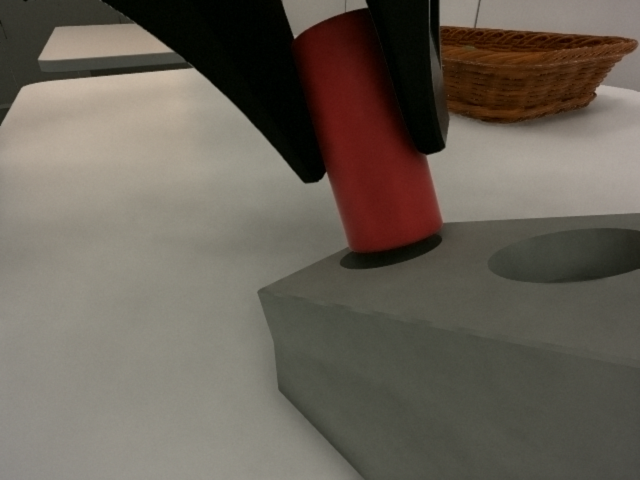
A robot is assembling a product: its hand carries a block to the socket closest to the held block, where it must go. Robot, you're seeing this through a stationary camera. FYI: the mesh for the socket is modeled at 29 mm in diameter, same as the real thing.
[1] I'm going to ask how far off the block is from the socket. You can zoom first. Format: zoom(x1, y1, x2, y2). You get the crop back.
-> zoom(220, 0, 590, 370)
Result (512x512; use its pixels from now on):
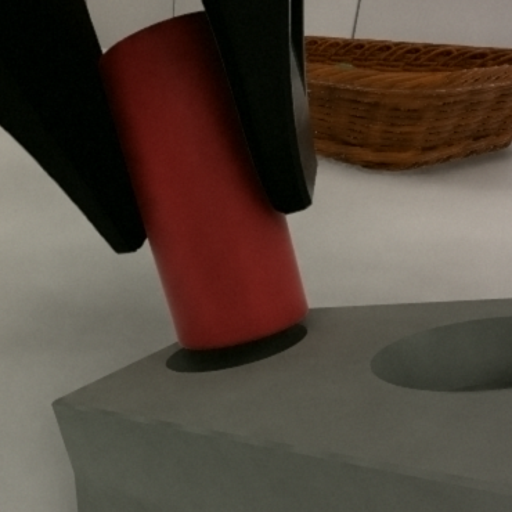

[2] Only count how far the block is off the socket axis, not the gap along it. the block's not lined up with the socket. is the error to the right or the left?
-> to the right

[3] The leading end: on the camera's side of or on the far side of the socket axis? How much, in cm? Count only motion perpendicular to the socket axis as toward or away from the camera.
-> Far side, 0.61 cm

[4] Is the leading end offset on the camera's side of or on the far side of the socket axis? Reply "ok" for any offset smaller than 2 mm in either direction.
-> Far side

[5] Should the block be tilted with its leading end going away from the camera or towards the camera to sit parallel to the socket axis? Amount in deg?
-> 0°

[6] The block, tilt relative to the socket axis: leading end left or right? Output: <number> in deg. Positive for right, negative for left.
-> 1

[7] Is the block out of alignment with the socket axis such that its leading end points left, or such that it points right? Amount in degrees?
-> Right, 1°

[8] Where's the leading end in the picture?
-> [242, 326]

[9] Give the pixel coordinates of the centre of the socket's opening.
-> [234, 345]

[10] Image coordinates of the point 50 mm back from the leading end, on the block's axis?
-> [177, 85]

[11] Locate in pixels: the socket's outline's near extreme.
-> [239, 366]

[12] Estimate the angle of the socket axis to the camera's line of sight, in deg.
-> 75°

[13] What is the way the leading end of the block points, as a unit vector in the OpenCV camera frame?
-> [0.29, 0.94, 0.19]

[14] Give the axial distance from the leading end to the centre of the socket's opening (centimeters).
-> 0.20 cm

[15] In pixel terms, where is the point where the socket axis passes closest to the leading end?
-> [232, 336]

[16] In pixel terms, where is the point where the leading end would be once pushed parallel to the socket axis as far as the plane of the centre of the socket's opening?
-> [244, 335]
